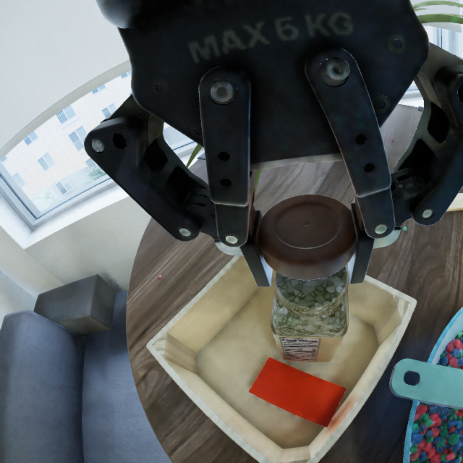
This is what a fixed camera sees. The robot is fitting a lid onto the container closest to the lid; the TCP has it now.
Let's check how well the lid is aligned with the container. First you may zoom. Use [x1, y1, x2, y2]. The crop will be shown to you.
[220, 200, 370, 350]
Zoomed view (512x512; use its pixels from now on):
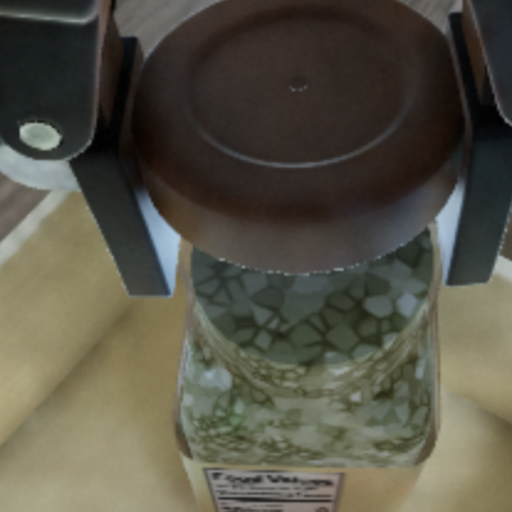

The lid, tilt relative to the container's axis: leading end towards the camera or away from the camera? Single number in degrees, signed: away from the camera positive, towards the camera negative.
-4

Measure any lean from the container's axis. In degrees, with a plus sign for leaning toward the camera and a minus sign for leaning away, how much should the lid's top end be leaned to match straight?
+4°

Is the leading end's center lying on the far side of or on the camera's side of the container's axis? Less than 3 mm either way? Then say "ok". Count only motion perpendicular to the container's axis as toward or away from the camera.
Far side

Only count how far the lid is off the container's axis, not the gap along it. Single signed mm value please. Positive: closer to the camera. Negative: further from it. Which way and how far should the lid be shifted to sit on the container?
12.3

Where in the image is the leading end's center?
(301, 141)

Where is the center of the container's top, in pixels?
(313, 249)

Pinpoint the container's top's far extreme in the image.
(310, 144)

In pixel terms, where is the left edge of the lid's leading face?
(142, 148)

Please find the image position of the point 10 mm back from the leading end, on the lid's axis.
(298, 88)

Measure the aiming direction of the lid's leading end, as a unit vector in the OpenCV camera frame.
[0.26, 0.71, 0.65]

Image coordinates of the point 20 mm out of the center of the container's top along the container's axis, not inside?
(311, 158)

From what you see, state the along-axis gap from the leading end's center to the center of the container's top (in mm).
8.4

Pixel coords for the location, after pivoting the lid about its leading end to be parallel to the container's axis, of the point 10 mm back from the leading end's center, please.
(298, 91)

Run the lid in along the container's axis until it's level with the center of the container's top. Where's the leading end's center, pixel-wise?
(302, 178)

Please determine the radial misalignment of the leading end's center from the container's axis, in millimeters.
12.4
